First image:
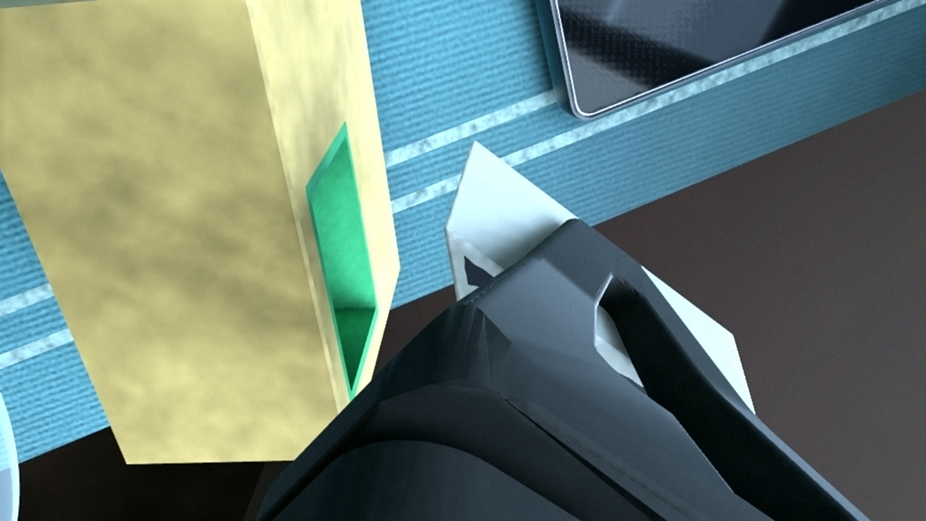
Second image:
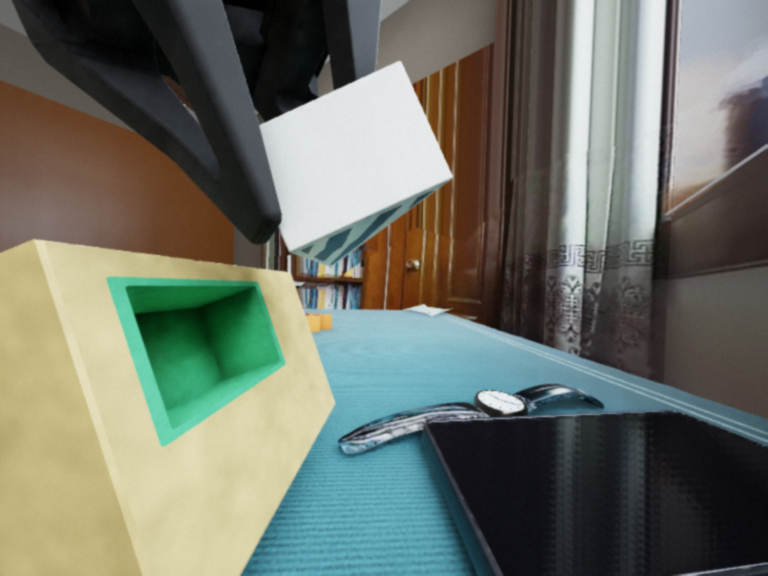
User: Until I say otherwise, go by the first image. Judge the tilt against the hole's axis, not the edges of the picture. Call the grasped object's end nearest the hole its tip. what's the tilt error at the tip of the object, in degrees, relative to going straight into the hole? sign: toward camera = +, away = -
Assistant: -6°
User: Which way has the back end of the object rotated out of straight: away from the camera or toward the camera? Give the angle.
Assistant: Toward the camera, 6°
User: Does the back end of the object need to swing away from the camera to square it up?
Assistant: Yes
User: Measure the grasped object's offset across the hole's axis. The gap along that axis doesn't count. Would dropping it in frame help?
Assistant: No
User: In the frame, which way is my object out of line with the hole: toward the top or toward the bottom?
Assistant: bottom
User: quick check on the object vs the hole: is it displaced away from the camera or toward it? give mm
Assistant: toward the camera, 27.2 mm
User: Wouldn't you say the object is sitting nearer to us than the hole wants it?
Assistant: Yes
